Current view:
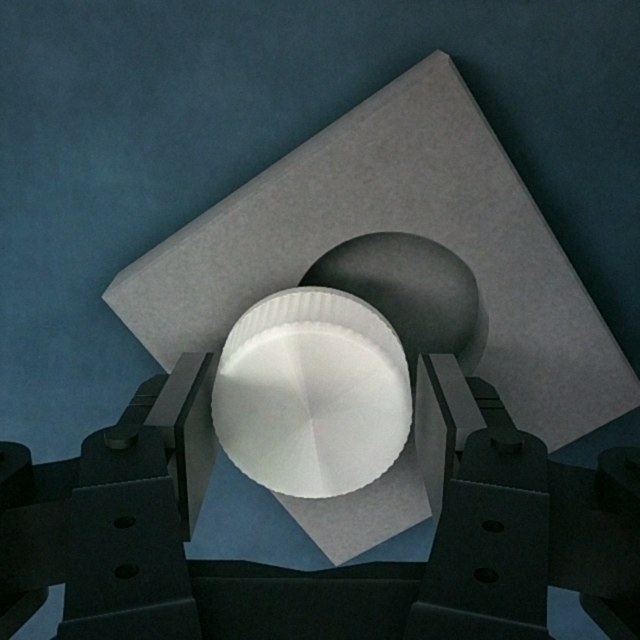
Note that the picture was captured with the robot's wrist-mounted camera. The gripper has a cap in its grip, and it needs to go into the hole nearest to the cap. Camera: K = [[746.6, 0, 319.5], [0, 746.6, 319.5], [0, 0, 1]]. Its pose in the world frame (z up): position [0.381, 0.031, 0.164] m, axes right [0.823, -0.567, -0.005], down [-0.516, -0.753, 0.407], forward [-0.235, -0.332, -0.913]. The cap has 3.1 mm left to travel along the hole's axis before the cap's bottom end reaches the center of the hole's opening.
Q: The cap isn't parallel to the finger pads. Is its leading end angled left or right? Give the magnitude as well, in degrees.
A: right, 0.2°

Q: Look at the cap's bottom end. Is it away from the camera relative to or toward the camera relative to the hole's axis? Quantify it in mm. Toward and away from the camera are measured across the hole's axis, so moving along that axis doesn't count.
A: away, 7.9 mm

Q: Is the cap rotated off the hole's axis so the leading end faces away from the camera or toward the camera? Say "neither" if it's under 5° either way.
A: neither

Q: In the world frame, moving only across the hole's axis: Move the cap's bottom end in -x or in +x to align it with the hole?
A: +x

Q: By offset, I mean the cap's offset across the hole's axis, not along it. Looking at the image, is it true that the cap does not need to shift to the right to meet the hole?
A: No

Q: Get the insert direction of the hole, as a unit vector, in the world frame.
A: [0.00, 0.00, -1.00]

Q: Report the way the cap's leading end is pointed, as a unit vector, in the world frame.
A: [0.00, -0.01, -1.00]

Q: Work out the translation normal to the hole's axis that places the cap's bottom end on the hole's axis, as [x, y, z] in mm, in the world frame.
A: [18.5, -1.5, 0.0]

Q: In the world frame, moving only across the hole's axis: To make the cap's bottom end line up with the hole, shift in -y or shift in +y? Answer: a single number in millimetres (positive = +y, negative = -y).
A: -1.5
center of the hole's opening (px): (388, 329)
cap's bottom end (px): (314, 373)
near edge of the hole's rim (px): (383, 231)
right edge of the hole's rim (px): (490, 321)
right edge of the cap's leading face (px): (408, 367)
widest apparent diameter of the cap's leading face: 185 px
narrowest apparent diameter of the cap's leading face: 165 px
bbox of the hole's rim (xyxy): [287, 231, 489, 416]
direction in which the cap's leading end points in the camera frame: [0.02, -0.40, 0.92]
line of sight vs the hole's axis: 25.2°
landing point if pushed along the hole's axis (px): (314, 366)
